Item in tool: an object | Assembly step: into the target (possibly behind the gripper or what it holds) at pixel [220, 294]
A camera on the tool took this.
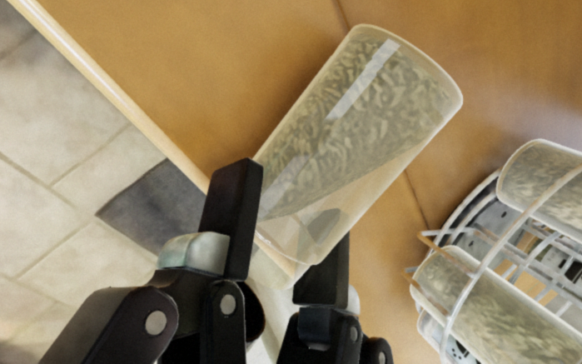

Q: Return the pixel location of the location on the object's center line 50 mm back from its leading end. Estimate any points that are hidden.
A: (338, 147)
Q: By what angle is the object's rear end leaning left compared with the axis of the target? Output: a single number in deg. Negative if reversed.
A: -4
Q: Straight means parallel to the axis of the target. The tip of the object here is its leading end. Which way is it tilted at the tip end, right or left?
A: left
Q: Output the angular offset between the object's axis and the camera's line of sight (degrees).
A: 65°
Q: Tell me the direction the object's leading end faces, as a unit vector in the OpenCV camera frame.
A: [-0.60, 0.77, 0.22]
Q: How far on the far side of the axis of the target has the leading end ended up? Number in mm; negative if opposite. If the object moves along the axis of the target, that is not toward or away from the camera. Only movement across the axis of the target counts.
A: -4
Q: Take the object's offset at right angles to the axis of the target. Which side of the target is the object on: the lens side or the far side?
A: the lens side
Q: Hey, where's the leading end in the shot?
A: (254, 247)
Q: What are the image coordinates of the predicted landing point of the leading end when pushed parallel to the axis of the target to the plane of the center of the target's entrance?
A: (217, 299)
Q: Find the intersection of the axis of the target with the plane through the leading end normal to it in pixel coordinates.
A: (256, 244)
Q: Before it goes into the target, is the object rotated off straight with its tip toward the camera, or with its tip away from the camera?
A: It's rotated with its tip away from the camera.
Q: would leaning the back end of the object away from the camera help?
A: yes
